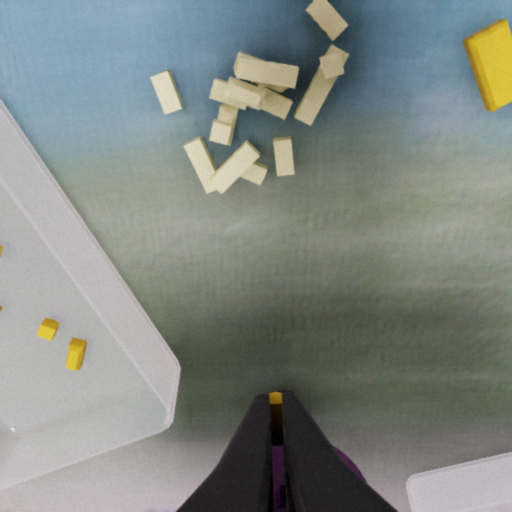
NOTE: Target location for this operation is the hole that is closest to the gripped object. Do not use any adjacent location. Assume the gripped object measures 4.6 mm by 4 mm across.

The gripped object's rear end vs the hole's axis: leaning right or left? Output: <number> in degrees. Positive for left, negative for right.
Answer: 0

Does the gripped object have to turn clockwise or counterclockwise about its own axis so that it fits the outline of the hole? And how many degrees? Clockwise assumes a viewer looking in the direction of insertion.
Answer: 0 degrees

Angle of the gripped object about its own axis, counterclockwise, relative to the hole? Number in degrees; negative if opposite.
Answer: 0

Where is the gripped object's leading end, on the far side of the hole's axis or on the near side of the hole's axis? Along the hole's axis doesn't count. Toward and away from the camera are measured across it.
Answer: far side

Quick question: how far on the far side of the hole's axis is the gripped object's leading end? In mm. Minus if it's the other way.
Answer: 5.1
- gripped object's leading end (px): (277, 437)
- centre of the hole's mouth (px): (287, 496)
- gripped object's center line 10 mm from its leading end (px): (275, 403)
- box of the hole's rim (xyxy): [275, 484, 300, 508]
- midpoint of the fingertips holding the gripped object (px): (276, 414)
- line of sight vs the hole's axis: 37 degrees
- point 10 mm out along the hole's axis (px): (286, 465)

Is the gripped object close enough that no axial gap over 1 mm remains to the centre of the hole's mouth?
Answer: no
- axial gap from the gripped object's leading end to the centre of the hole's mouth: 13.1 mm
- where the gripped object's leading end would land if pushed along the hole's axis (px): (278, 477)
